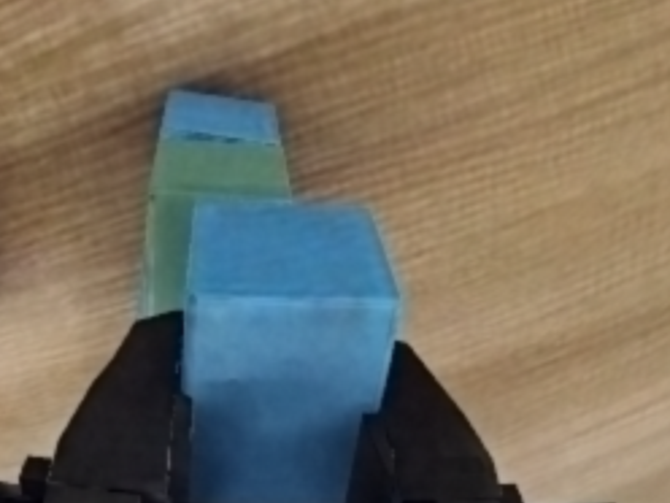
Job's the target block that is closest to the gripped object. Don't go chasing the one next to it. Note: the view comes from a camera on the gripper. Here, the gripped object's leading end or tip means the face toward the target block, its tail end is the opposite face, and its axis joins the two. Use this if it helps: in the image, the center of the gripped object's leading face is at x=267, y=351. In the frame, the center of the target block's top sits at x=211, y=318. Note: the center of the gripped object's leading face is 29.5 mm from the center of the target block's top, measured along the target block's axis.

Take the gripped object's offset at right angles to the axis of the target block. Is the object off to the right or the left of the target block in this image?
The right
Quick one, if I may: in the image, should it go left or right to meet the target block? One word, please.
left
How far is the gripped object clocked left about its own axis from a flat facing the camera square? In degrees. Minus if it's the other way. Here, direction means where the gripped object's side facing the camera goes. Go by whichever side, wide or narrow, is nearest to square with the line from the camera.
-6
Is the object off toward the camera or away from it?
toward
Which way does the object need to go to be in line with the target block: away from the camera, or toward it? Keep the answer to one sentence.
It needs to go away from the camera.
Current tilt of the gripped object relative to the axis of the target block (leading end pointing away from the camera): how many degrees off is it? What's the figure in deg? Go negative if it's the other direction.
0
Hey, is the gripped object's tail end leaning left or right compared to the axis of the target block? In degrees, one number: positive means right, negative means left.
0
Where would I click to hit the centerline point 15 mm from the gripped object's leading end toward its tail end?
x=268, y=404
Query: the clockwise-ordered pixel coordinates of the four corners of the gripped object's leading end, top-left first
x=195, y=193, x=372, y=206, x=324, y=471, x=181, y=463
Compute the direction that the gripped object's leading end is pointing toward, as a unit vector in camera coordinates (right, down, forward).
[0.03, -0.36, 0.93]
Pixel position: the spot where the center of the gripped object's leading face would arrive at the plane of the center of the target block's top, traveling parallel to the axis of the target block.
x=265, y=267
